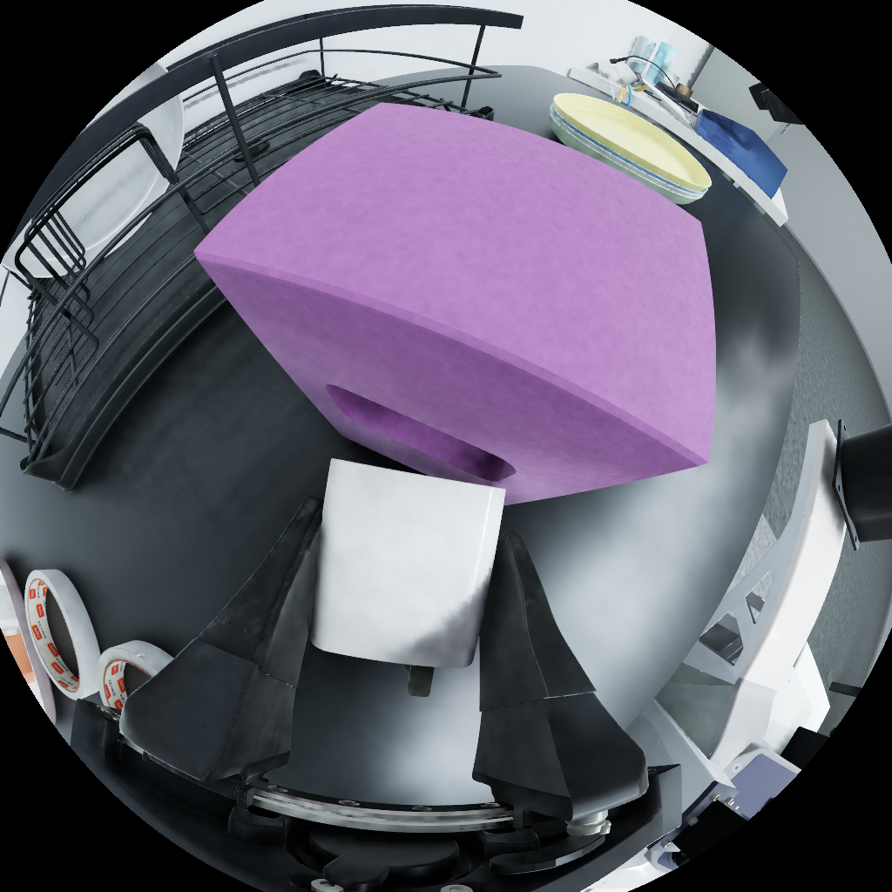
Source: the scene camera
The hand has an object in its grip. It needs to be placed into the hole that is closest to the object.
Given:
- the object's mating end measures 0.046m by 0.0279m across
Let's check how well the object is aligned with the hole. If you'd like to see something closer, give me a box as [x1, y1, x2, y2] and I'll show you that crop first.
[200, 210, 740, 750]
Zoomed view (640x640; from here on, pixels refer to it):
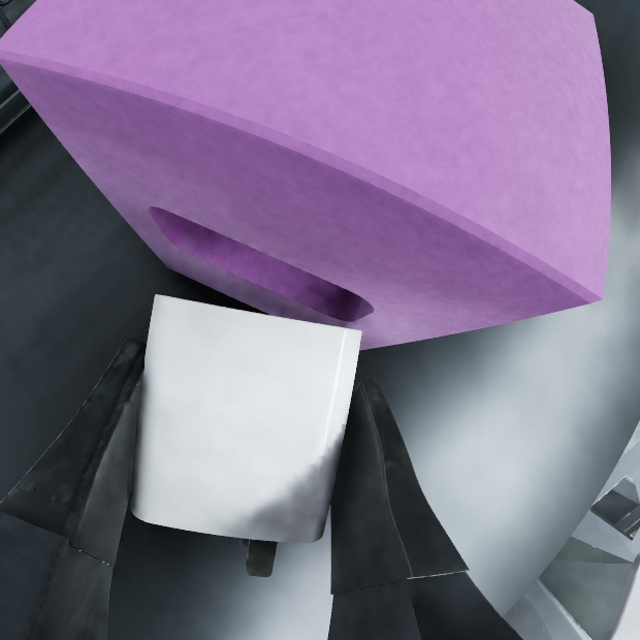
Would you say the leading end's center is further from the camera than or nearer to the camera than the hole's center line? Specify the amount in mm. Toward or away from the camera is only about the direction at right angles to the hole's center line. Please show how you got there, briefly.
Leading end at (258, 313), hole at (257, 270)
Gap along the axis ≈ 6.7 mm
Pushed straight in, it lands at (269, 287)
Its miss has a component of 10.4 px further from the camera
Scale that way ≈ 0.91 px/mm
Offset = 10.4 / 0.91 = 11.4 mm
Answer: Further, 11.4 mm
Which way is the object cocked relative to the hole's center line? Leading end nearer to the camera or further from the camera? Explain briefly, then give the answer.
If it were straight, the object would be seen about 83° from end-on
It's seen about 89° from end-on
Its rear end leans 89 - 83 = 6° further from the camera, so its leading end points nearer to the camera
Answer: Nearer
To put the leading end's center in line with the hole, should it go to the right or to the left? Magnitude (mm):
Left, 4.0 mm
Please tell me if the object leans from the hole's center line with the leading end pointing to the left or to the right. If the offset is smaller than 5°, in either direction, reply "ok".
Left
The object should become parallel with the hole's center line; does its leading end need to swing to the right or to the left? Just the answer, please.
Right
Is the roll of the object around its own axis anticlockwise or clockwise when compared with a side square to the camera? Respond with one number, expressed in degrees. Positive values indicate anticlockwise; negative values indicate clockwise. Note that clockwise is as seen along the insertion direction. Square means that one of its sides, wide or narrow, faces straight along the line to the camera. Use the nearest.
-3
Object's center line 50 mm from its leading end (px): (226, 509)
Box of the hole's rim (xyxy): [147, 208, 372, 321]
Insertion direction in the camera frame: [0.40, -0.89, 0.23]
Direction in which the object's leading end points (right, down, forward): [0.17, -0.98, 0.11]
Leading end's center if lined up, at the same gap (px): (244, 299)
